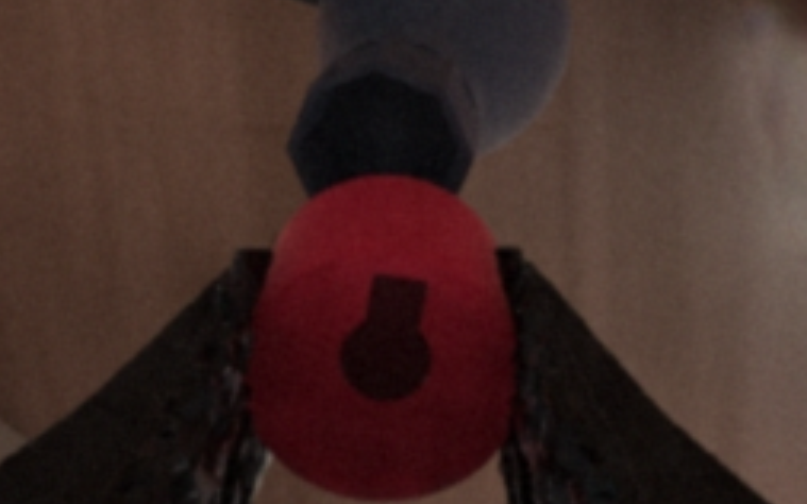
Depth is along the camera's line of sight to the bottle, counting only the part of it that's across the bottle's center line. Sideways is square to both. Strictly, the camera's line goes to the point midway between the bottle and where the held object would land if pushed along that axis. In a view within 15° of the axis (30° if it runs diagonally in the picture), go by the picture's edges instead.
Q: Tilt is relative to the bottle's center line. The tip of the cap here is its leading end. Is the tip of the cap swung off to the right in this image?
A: No.
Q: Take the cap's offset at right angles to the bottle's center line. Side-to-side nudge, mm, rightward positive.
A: -7.8 mm
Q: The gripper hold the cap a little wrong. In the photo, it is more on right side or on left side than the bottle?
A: Right side
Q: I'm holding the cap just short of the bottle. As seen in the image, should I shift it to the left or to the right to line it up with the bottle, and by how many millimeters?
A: To the left, 7.8 mm
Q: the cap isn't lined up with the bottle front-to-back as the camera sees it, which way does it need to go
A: forward, toward the camera
